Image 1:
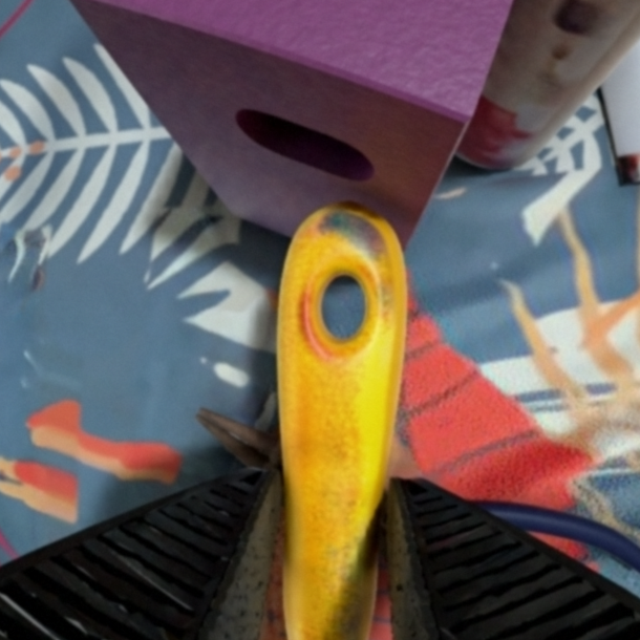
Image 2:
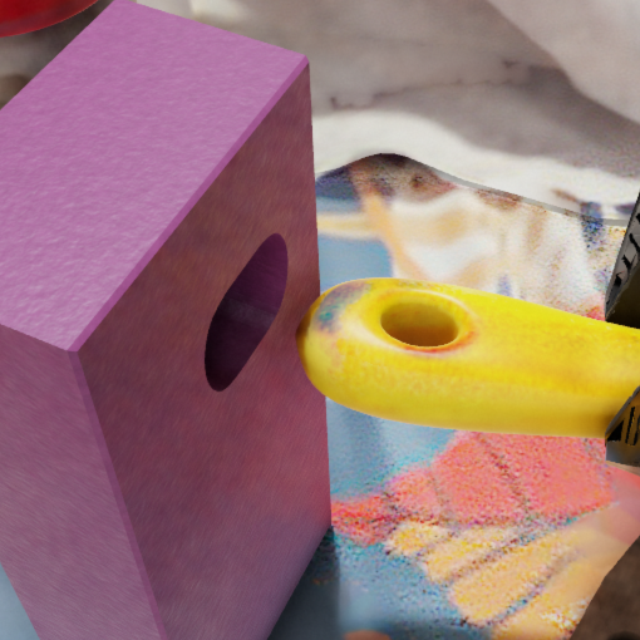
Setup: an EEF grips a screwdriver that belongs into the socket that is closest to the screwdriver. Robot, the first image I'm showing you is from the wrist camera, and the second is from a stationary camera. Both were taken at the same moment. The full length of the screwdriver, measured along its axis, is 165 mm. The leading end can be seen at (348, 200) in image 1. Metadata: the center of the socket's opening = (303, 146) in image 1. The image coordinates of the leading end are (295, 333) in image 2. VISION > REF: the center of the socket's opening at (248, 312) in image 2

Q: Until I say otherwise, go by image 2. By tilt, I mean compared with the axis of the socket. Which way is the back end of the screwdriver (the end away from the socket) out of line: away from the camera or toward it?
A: Away from the camera

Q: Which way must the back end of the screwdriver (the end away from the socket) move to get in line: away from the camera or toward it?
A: Toward it

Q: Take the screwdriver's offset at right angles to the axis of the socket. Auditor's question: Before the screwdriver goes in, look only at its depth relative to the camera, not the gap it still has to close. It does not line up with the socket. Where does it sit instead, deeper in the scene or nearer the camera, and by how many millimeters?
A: Deeper in the scene, 13.7 mm

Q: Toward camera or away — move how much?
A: 13.7 mm toward the camera.

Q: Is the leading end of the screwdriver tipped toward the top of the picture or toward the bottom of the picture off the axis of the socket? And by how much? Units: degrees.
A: 12° down

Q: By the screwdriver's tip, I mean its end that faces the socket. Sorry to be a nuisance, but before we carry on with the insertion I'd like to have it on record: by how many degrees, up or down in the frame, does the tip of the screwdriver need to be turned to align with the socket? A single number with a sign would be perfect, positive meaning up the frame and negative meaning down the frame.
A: +12°

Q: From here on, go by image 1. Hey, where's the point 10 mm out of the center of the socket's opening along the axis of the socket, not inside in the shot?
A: (275, 213)

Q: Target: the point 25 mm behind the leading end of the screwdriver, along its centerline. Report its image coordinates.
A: (339, 365)

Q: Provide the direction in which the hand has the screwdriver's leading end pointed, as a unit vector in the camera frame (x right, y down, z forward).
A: [0.05, -0.99, 0.12]

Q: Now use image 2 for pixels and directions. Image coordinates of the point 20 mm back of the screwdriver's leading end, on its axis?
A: (442, 355)

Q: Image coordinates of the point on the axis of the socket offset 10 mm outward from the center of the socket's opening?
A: (321, 339)

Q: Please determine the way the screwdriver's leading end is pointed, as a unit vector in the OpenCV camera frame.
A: [-0.99, -0.15, -0.01]

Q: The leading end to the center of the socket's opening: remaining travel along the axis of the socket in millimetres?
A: 2.0 mm

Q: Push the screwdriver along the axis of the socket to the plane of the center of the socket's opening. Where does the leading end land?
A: (282, 328)

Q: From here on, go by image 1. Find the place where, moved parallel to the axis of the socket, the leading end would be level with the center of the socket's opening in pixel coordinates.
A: (353, 188)
